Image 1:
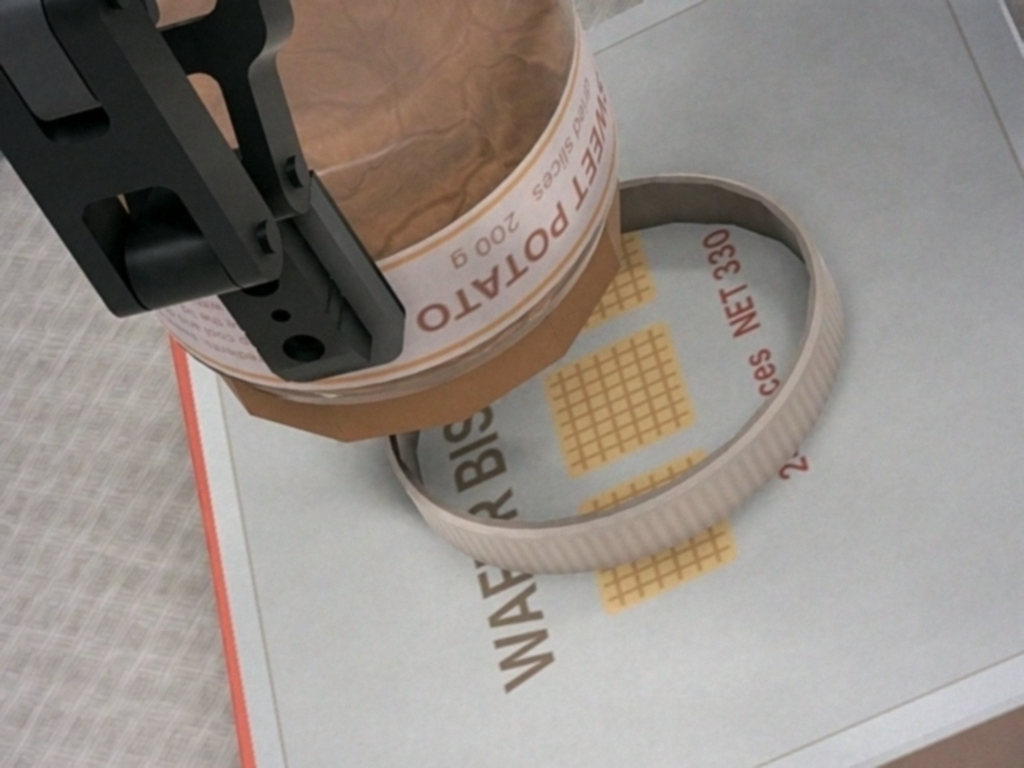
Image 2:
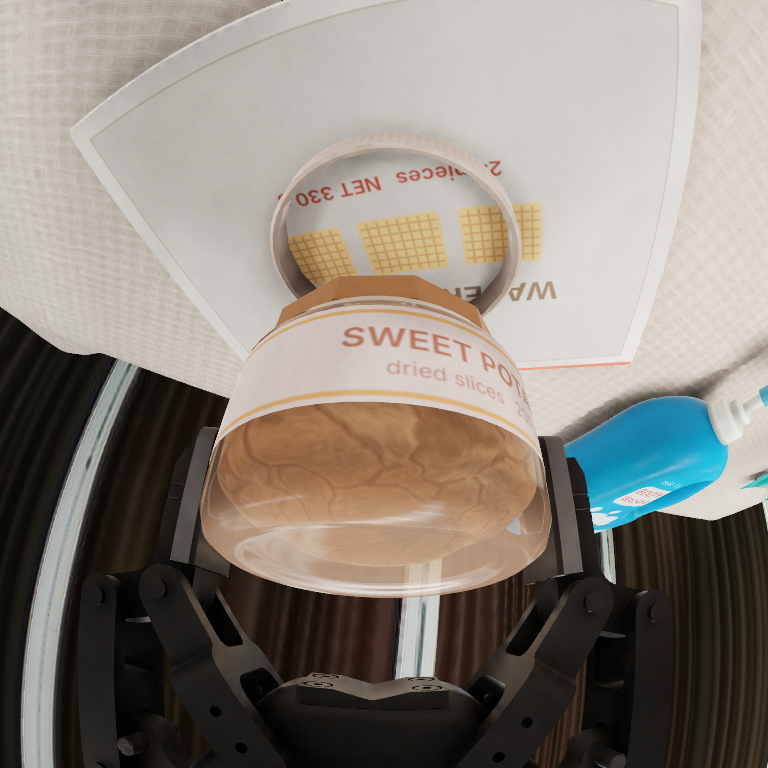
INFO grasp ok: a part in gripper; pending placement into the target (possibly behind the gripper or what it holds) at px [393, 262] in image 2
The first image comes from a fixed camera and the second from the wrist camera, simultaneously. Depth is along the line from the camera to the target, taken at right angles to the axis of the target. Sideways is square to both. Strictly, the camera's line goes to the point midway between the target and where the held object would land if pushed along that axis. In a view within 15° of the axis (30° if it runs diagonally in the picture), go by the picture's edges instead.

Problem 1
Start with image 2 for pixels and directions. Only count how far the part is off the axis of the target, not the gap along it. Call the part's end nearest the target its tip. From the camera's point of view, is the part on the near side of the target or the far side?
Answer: The far side.

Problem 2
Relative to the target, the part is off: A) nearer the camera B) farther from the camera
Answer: B

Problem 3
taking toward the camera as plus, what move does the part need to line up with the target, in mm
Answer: +22.8 mm

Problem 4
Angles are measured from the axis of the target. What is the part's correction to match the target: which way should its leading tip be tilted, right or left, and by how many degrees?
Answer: Right, 3.5 degrees

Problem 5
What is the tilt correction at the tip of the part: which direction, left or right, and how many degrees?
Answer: Right, 3.5°

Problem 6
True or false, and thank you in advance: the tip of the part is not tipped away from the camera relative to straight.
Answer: False

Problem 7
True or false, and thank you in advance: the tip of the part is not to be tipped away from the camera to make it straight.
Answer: True
